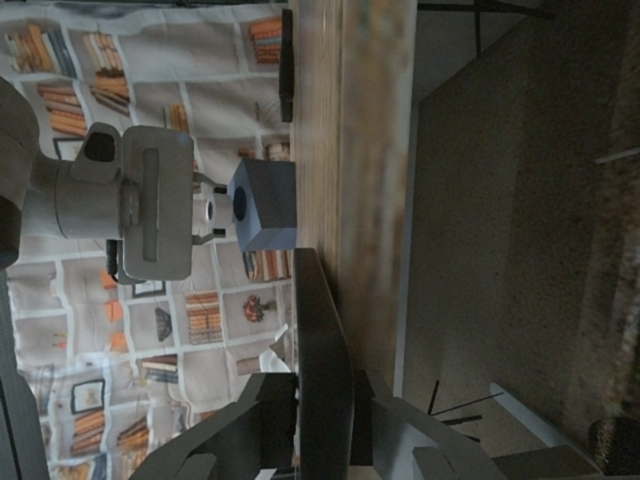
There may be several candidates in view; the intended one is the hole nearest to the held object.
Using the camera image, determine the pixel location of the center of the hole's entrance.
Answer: (239, 204)

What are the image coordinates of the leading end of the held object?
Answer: (227, 211)

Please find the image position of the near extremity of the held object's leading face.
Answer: (233, 212)

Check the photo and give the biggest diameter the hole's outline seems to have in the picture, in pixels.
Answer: 35 px

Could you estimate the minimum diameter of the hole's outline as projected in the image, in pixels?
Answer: 13 px

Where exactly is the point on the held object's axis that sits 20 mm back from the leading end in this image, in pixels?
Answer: (213, 210)

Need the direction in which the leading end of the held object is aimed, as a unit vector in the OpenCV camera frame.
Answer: [0.77, 0.00, 0.63]

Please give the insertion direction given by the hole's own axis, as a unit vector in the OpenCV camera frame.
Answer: [0.76, -0.06, 0.65]

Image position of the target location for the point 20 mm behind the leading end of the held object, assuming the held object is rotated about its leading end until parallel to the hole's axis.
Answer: (213, 211)

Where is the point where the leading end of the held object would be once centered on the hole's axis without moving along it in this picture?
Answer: (229, 203)

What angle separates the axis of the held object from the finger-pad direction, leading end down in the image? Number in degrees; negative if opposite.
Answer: 0

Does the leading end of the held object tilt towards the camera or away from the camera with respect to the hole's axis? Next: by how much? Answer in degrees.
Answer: towards, 1°

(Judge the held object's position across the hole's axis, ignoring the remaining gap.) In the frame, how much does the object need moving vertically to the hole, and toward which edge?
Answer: 12.5 mm, toward the top edge

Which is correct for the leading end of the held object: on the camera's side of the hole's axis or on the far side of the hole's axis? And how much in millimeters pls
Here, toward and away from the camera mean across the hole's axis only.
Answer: Can't tell exactly from this view: probably between 9.0 mm to the far side and 26.0 mm to the far side. I'd look again from closer, or from another side.

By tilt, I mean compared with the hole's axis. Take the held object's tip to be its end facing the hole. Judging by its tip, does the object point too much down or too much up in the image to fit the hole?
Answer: down

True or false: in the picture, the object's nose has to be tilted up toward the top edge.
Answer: True
